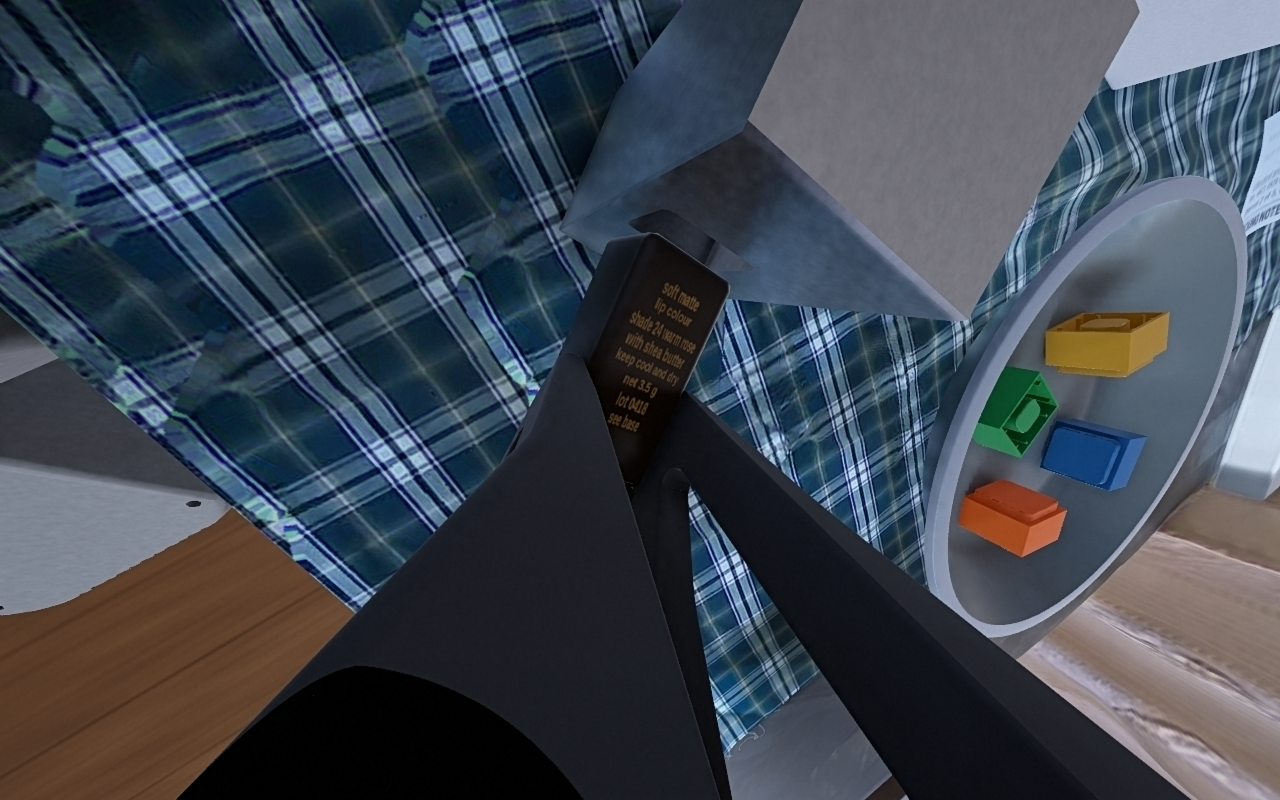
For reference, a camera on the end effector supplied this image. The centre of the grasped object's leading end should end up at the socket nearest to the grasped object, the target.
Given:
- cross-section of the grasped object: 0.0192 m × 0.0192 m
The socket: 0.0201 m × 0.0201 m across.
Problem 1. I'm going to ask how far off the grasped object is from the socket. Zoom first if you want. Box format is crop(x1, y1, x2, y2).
crop(560, 90, 930, 460)
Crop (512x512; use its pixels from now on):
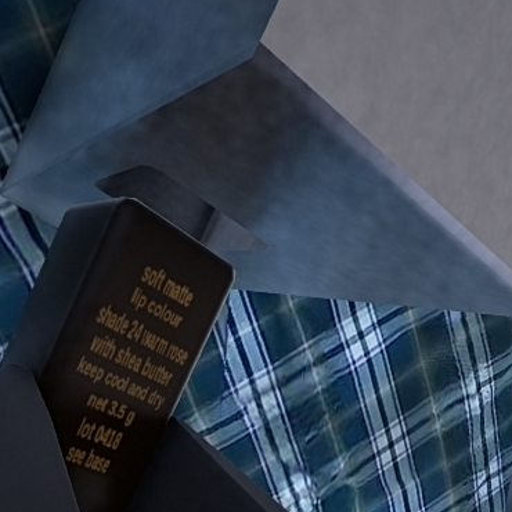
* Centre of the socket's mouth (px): (177, 214)
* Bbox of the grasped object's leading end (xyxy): [67, 188, 245, 268]
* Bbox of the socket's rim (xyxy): [89, 162, 276, 251]
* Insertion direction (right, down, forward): [0.42, -0.90, -0.11]
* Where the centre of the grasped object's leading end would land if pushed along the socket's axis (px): (164, 207)
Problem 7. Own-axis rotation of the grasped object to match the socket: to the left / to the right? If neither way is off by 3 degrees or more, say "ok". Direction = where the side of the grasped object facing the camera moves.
Left
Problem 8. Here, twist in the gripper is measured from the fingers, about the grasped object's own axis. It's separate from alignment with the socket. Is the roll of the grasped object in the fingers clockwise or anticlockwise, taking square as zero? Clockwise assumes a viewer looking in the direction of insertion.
Clockwise
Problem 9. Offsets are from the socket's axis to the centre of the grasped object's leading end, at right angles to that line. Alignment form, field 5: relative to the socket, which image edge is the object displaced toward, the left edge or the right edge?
Left edge
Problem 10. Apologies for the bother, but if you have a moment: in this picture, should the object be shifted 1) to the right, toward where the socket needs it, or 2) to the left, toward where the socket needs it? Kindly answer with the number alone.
1
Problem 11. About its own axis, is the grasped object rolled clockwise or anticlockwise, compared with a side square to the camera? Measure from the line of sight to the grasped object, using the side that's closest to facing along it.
Clockwise
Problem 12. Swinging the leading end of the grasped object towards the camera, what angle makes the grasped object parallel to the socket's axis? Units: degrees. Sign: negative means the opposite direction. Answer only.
1
